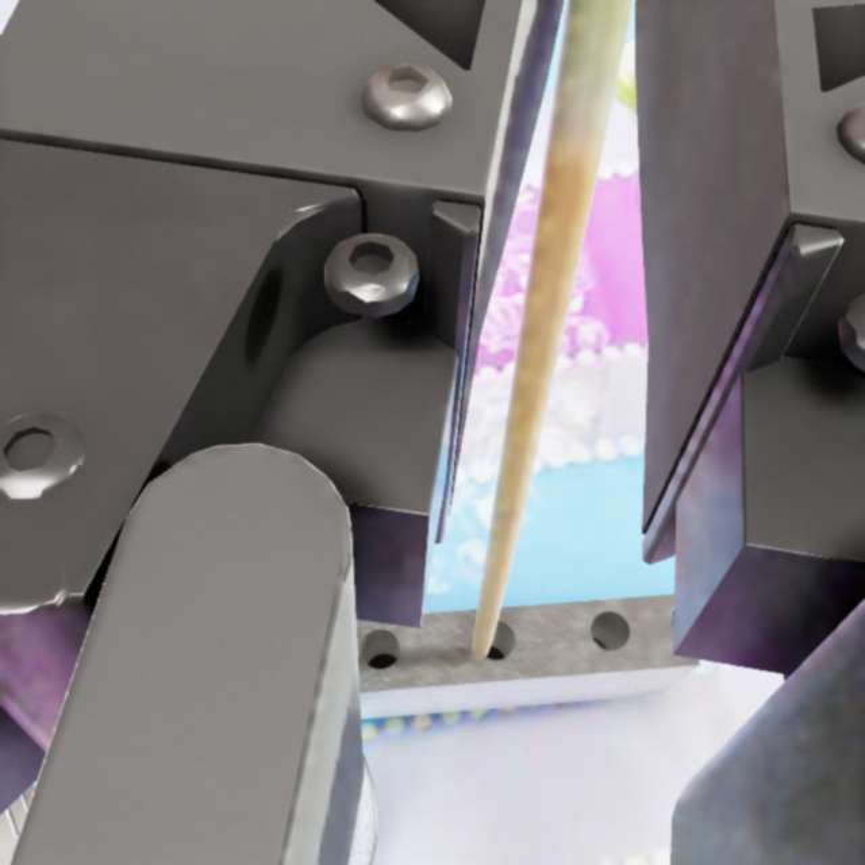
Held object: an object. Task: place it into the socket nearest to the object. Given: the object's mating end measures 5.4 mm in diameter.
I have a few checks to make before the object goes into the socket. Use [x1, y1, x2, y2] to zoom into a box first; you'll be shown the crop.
[420, 590, 560, 730]
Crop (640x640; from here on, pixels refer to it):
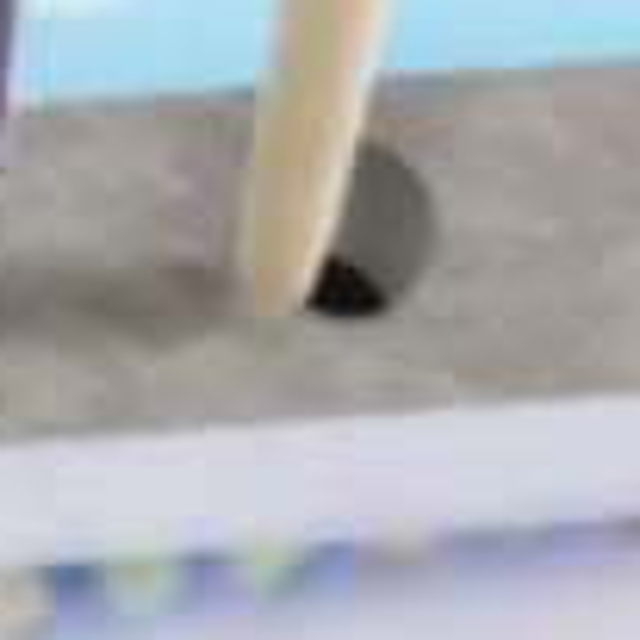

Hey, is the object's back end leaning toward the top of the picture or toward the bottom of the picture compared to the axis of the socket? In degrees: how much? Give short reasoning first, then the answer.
Leading end at [274, 285]
30 mm back along its center line: [307, 98]
If it were straight, that would be at [306, 169]
The difference has a component of 72.3 px toward the top of the picture
At about 19.13 px/mm, that's 72.3 / 19.13 = 3.8 mm
Its back end leans asin(3.8 / 30) = 7° that way, so its leading end points toward the bottom of the picture
So: up, 7°

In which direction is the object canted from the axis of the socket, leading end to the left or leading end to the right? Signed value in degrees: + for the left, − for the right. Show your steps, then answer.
Leading end at [274, 285]
30 mm back along its center line: [307, 98]
If it were straight, that would be at [306, 169]
The difference has a component of 2.6 px to the right
At about 19.3 px/mm, that's 2.6 / 19.3 = 0.1 mm
Its back end leans asin(0.1 / 30) = 0° that way
So: 0

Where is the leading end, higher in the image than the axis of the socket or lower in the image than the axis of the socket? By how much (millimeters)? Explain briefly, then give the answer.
Leading end at [274, 285], socket at [346, 226]
Gap along the axis ≈ 1.5 mm
Pushed straight in, it lands at [272, 290]
Its miss has a component of 64.3 px toward the bottom of the picture
Scale that way ≈ 17.28 px/mm
Offset = 64.3 / 17.28 = 3.7 mm
So: lower, 3.7 mm

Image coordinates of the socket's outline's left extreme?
[255, 226]

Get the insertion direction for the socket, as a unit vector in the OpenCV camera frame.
[-0.01, 0.40, 0.92]

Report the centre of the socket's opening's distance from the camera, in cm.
27.9 cm
